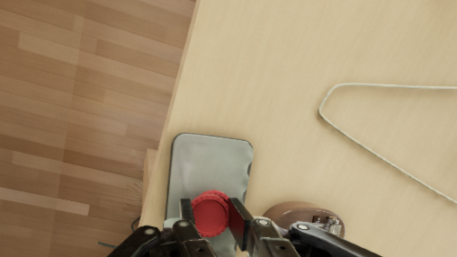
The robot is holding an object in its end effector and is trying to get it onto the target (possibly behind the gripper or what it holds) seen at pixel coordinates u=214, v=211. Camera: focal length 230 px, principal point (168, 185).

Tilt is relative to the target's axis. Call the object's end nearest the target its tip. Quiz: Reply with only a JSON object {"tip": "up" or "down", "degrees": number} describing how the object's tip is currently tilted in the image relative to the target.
{"tip": "down", "degrees": 4.5}

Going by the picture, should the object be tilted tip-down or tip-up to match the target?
tip-up

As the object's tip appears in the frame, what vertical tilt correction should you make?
Tip tilted up

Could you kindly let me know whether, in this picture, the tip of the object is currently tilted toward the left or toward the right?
The tip is tilted toward the right.

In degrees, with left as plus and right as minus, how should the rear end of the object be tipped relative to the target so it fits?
-4.9°

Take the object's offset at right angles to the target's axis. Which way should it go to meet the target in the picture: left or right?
Right

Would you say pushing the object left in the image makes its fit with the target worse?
Yes

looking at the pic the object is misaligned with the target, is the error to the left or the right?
to the left
